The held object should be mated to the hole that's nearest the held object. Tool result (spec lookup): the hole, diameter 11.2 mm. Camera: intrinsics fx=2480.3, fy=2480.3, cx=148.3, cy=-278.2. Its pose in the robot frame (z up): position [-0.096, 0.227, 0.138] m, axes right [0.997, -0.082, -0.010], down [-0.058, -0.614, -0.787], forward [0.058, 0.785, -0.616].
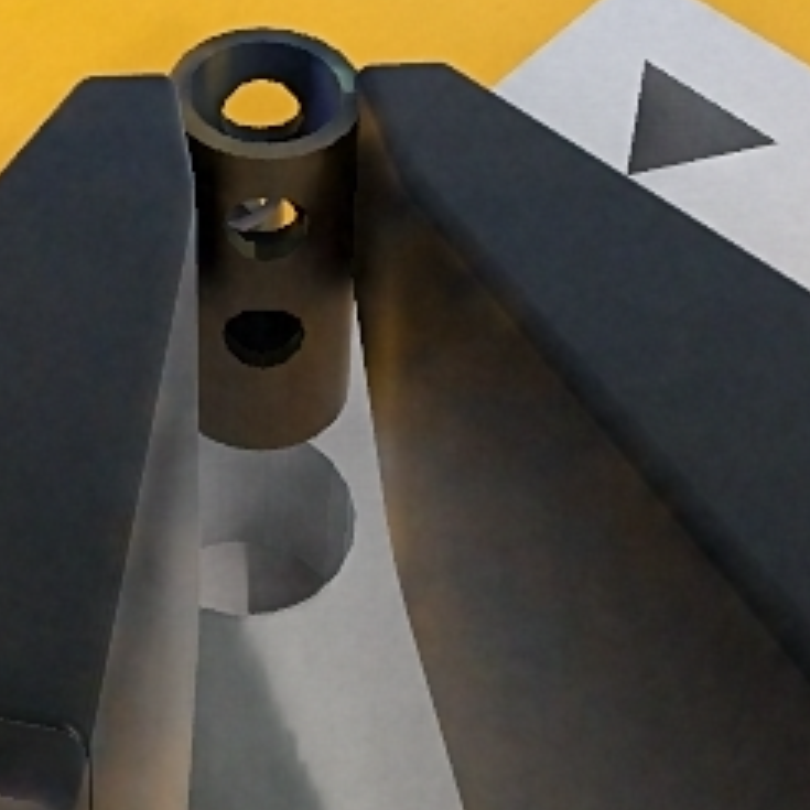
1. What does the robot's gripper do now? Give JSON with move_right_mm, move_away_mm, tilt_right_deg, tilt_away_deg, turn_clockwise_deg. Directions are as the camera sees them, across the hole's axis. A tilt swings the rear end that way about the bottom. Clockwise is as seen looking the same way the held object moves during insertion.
{"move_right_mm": -0.5, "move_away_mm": 3.2, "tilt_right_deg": 0, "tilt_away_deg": -6, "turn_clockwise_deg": 0}
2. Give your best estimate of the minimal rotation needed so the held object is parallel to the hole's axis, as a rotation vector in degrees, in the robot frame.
[5, -1, 0]
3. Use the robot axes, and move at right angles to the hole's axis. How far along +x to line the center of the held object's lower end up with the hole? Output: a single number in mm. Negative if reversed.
0.0
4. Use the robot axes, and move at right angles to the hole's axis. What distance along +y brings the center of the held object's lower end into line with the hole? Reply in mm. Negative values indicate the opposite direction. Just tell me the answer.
3.2
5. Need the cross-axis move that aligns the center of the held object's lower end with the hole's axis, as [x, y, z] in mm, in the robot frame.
[0.0, 3.2, 0.0]
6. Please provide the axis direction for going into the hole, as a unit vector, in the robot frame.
[0.00, 0.00, -1.00]
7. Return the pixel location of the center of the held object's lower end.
(258, 385)
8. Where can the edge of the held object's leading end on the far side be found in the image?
(259, 318)
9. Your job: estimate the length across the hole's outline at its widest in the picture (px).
219
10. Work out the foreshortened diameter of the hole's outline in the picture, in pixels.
190
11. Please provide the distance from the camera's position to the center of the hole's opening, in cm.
13.4 cm
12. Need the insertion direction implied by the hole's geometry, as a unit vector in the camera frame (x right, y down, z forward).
[0.01, 0.79, 0.62]
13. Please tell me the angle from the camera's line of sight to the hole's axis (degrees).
34
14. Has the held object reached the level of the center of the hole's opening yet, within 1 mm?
No
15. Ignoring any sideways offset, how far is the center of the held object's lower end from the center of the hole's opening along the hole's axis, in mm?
15.0 mm
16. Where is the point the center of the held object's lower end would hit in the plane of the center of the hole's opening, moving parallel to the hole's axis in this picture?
(253, 570)
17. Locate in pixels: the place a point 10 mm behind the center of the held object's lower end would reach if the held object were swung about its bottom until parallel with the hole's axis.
(262, 244)
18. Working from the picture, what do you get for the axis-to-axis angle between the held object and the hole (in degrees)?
6
